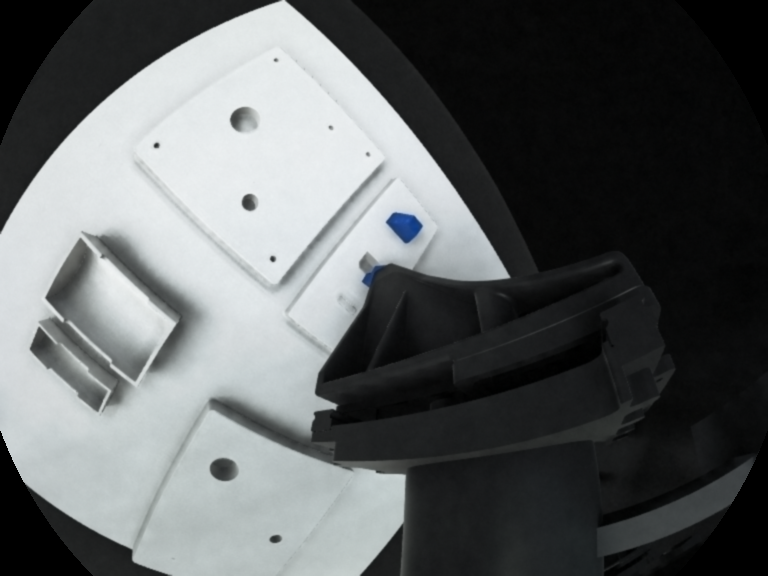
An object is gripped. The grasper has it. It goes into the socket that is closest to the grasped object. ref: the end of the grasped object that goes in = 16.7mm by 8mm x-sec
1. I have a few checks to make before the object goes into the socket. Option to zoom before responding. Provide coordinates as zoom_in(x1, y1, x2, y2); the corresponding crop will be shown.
zoom_in(310, 220, 430, 340)
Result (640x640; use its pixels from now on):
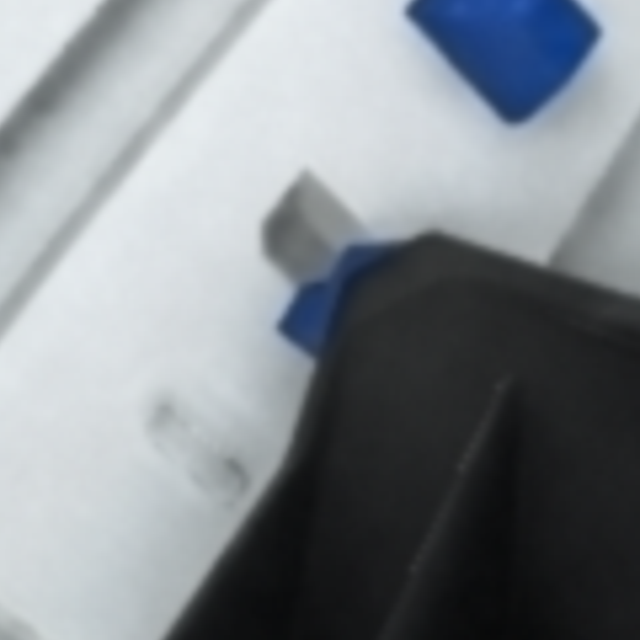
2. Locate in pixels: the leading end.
(340, 340)
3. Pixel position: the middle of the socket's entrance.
(336, 259)
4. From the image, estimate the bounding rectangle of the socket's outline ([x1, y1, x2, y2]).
[264, 169, 415, 337]
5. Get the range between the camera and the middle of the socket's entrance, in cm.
17.4 cm
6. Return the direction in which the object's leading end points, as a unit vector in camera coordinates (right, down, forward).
[-0.63, -0.03, 0.78]
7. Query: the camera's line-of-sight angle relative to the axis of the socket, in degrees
33
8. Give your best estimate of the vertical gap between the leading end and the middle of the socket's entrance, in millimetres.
1.6
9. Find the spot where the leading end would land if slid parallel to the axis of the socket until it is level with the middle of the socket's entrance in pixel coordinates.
(332, 340)
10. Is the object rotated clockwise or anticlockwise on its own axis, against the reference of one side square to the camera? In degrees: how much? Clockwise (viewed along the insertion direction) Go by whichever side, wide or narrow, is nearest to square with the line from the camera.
32° clockwise
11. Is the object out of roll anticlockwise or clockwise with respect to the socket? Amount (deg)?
5° anticlockwise
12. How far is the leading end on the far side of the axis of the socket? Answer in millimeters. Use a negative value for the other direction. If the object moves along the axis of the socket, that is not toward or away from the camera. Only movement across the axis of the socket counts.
-0.6
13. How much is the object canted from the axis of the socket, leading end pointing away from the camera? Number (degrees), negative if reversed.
-4
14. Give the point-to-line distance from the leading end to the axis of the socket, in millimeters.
9.3
